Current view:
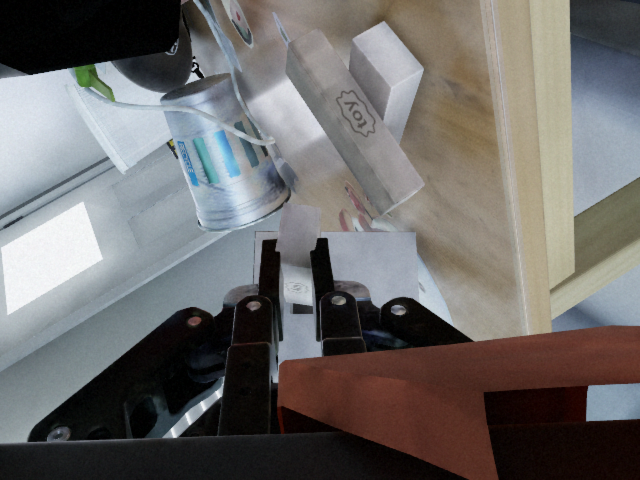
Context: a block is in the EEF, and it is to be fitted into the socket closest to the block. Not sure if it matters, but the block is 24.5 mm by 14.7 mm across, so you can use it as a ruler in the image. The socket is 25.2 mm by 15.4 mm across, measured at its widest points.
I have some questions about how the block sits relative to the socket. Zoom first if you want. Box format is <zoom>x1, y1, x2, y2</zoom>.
<zoom>250, 220, 400, 370</zoom>
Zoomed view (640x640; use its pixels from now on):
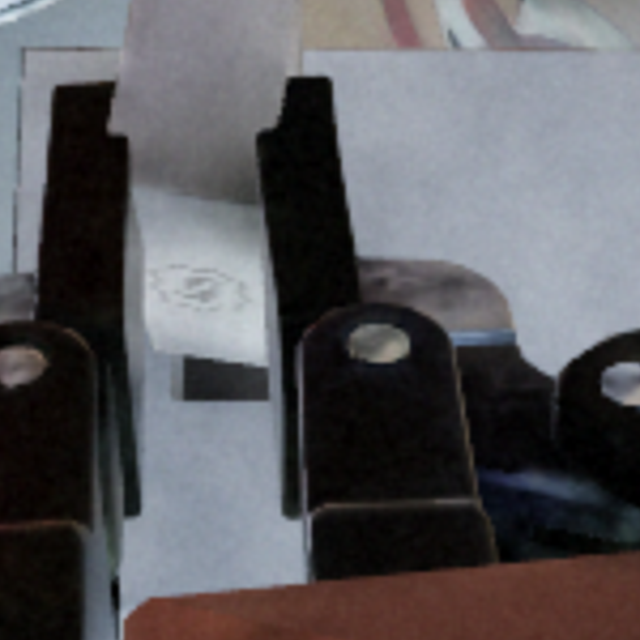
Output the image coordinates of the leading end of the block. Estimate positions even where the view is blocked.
(228, 259)
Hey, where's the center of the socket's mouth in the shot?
(234, 298)
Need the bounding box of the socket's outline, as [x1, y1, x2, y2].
[169, 197, 297, 401]
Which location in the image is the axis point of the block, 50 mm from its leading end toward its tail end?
(213, 140)
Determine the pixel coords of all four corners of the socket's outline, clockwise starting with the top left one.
(173, 197), (297, 198), (297, 401), (169, 400)
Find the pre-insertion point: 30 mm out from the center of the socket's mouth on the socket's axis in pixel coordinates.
(229, 239)
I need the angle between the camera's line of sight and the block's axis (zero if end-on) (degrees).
14°
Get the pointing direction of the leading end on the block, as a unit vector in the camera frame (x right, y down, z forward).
[0.00, 0.31, 0.95]
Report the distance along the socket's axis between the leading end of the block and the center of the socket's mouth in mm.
Hard to tell from nearly end-on: roughly 0 to 18 mm. A look from the side would help.
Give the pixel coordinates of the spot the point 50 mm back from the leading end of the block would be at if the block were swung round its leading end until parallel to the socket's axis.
(217, 142)
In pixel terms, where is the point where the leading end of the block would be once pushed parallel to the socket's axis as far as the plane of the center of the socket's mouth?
(230, 272)
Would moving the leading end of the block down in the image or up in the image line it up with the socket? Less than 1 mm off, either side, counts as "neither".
down
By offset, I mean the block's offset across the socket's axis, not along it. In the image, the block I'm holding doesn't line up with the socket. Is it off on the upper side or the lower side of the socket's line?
upper
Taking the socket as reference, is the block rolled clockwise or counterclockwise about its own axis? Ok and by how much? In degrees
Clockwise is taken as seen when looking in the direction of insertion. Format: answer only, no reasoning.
clockwise, 8°
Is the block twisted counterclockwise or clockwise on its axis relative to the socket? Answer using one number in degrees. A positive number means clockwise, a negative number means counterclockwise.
8
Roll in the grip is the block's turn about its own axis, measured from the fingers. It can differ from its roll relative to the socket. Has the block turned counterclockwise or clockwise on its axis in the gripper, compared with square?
clockwise
